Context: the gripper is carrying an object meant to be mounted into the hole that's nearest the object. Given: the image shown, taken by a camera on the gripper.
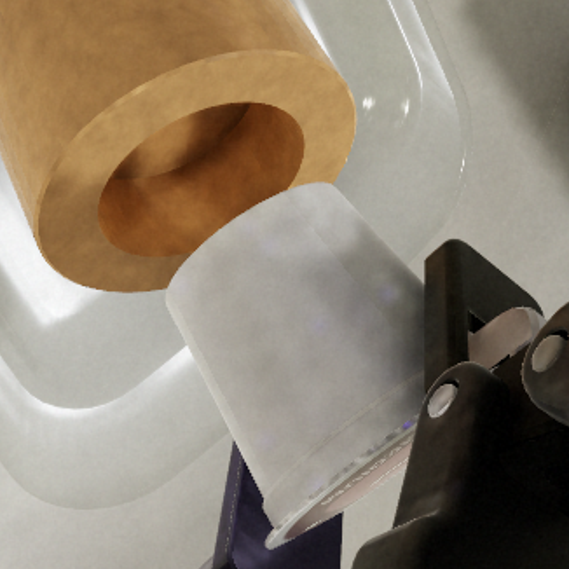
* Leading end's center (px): [252, 247]
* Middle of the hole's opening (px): [204, 183]
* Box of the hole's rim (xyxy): [97, 102, 303, 257]
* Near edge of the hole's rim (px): [170, 122]
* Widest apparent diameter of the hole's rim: 224 px
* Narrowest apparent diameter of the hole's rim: 128 px
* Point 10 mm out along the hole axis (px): [226, 224]
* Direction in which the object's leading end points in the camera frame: [-0.55, -0.76, 0.35]
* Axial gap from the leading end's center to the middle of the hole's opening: 17.1 mm
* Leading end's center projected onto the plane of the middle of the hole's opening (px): [214, 177]
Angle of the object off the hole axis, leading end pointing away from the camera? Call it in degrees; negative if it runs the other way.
-12
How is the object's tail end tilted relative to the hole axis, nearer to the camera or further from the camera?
Further
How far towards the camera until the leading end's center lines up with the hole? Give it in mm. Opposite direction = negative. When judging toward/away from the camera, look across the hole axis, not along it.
-0.2
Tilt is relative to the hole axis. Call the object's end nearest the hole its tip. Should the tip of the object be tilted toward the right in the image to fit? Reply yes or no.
yes
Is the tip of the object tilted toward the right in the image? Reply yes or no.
no
